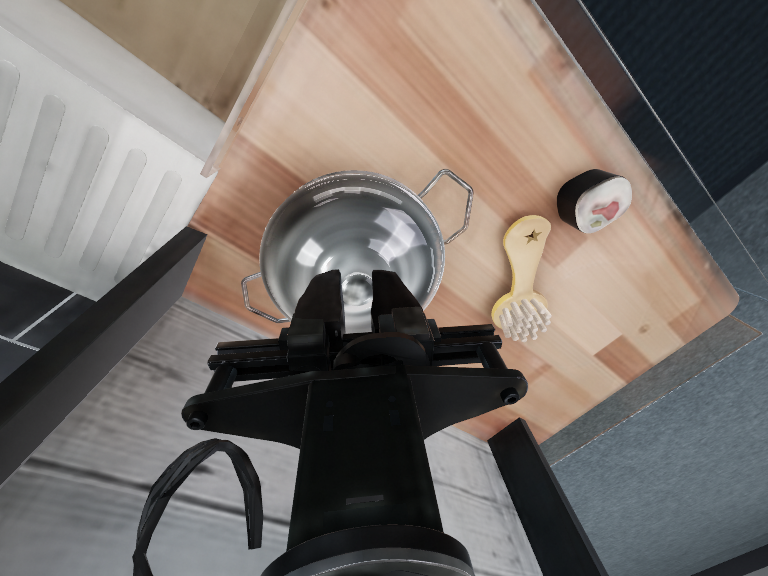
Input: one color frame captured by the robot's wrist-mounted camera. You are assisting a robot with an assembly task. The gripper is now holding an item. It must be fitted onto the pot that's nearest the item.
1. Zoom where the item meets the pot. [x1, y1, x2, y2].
[160, 140, 510, 490]
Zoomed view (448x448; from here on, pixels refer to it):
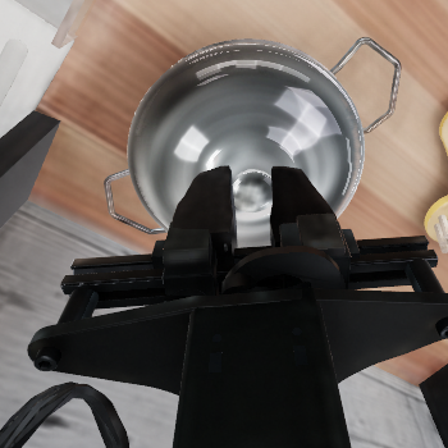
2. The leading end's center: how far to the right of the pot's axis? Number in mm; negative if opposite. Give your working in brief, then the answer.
Leading end at [250, 164], pot at [251, 153]
Gap along the axis ≈ 16.7 mm
Pushed straight on, it lands at [249, 146]
Its miss has a component of 1.6 px to the left
Scale that way ≈ 2.33 px/mm
Offset = 1.6 / 2.33 = 0.7 mm
Final answer: -0.7
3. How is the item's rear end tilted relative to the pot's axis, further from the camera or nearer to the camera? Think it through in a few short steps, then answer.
Leading end at [250, 164]
20 mm back along its center line: [253, 189]
If it were straight, that would be at [252, 191]
The difference has a component of 1.4 px nearer to the camera
At about 2.42 px/mm, that's 1.4 / 2.42 = 0.6 mm
Its rear end leans asin(0.6 / 20) = 2° that way, so its leading end points further from the camera
Final answer: Nearer
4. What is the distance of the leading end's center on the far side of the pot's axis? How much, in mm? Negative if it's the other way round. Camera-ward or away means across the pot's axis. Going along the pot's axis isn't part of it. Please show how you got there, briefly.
Leading end at [250, 164], pot at [251, 153]
Gap along the axis ≈ 16.7 mm
Pushed straight on, it lands at [249, 146]
Its miss has a component of 7.9 px nearer to the camera
Scale that way ≈ 2.1 px/mm
Offset = 7.9 / 2.1 = 3.8 mm
Final answer: -3.8
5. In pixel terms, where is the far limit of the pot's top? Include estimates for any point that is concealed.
[258, 240]
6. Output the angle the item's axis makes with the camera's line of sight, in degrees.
26°
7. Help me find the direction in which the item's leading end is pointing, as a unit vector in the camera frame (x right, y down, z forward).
[-0.13, -0.49, 0.86]
